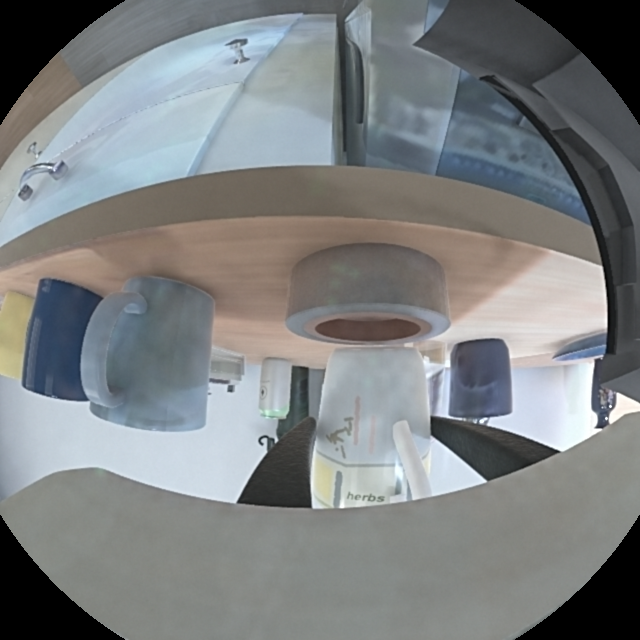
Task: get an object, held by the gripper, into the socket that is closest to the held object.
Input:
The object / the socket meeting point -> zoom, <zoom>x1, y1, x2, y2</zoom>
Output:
<zoom>200, 250, 490, 540</zoom>
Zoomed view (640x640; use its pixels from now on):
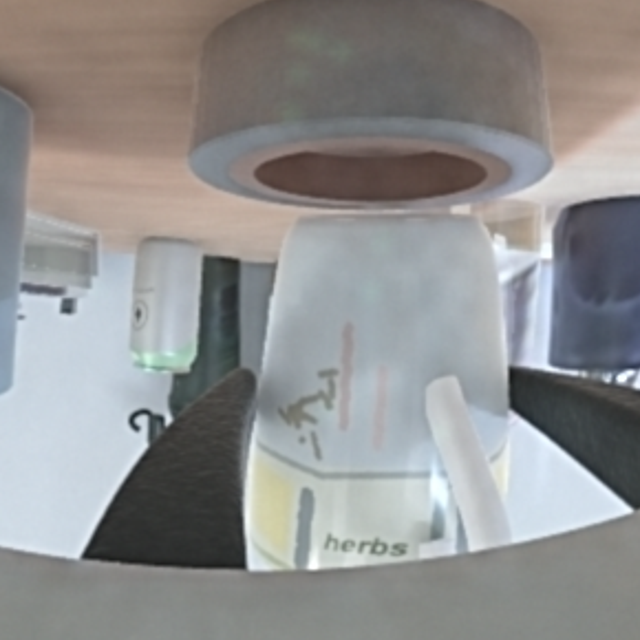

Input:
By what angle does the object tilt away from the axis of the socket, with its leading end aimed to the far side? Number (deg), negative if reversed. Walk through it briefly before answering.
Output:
If it were straight, the object would be seen about 81° from end-on
It's seen about 92° from end-on
Its tail end leans 92 - 81 = 11° to the far side, so its leading end points to the near side
=> -11

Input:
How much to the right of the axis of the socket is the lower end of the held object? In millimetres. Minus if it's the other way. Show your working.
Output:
Leading end at (388, 216), socket at (370, 179)
Gap along the axis ≈ 7.7 mm
Pushed straight in, it lands at (388, 186)
Its miss has a component of 17.8 px right
Scale that way ≈ 4.0 px/mm
Offset = 17.8 / 4.0 = 4.4 mm
=> +4.4
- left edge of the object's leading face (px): (295, 216)
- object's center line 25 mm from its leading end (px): (386, 313)
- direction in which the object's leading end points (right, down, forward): [0.00, -1.00, 0.07]
